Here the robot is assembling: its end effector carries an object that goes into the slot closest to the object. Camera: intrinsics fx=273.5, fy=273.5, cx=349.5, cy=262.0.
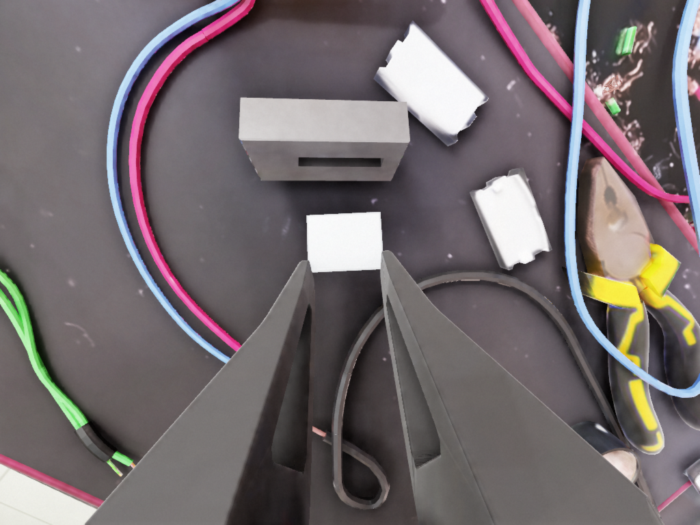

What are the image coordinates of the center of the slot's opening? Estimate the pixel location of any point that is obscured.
(340, 162)
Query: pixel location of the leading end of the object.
(343, 214)
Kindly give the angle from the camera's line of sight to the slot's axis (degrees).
60 deg
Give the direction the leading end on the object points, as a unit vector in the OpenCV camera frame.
[-0.05, -0.99, 0.14]
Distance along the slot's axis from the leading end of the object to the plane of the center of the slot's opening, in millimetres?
17.5 mm
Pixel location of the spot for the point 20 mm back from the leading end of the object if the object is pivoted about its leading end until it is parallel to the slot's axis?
(345, 267)
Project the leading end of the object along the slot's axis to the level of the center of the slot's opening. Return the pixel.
(342, 171)
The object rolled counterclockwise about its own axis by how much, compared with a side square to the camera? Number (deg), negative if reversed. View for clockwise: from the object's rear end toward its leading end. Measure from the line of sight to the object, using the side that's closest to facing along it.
1
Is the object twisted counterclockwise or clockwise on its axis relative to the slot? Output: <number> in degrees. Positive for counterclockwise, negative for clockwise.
5
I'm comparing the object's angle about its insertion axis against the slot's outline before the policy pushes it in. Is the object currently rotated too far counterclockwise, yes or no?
Yes.
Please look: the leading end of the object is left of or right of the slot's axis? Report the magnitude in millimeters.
Right, 0.5 mm
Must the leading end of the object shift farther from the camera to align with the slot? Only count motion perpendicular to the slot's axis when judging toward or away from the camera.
No
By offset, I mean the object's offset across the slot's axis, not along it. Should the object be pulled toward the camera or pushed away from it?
pulled
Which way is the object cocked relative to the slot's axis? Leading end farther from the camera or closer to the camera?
Closer
